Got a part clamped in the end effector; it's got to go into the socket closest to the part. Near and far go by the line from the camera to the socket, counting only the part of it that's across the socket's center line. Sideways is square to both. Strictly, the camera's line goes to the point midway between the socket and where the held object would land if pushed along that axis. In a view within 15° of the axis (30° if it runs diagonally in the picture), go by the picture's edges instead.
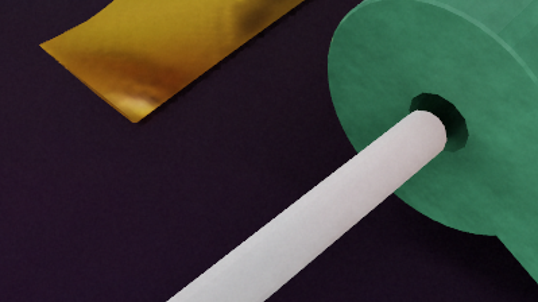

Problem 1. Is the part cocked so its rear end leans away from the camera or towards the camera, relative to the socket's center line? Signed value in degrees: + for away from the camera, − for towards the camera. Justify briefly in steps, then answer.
If it were straight, the part would be seen about 50° from end-on
It's seen about 44° from end-on
Its rear end leans 50 - 44 = 6° towards the camera, so its leading end points away from the camera
So: -6
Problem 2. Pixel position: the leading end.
(428, 129)
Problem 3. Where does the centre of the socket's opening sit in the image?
(438, 122)
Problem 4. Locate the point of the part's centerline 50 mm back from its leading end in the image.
(239, 283)
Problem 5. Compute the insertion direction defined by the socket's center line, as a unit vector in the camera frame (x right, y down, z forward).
[0.57, -0.52, 0.64]
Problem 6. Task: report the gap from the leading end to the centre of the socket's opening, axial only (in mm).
2.3 mm
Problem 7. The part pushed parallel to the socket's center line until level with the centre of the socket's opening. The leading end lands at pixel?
(436, 122)
